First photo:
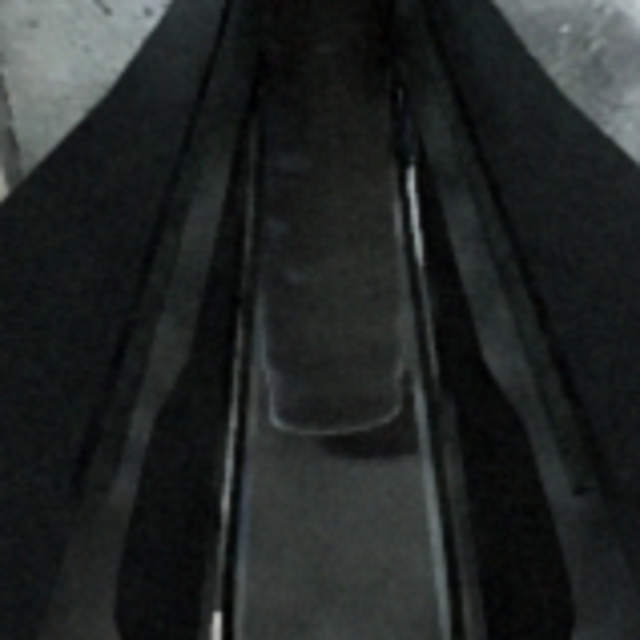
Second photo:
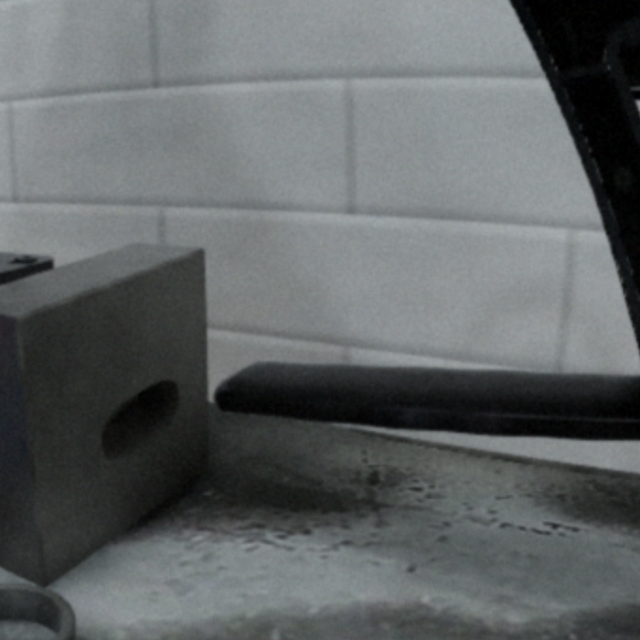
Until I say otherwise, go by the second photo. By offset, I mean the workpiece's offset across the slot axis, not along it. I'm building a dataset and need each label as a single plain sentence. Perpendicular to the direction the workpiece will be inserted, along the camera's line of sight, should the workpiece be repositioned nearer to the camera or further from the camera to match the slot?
It should be repositioned nearer to the camera.
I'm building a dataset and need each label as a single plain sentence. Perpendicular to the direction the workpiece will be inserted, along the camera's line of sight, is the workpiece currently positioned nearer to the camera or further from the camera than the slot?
It is positioned further from the camera.
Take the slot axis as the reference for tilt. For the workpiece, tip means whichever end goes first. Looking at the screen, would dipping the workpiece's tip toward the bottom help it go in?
No
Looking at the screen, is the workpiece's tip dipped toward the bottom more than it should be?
Yes
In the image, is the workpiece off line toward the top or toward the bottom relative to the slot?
Toward the top
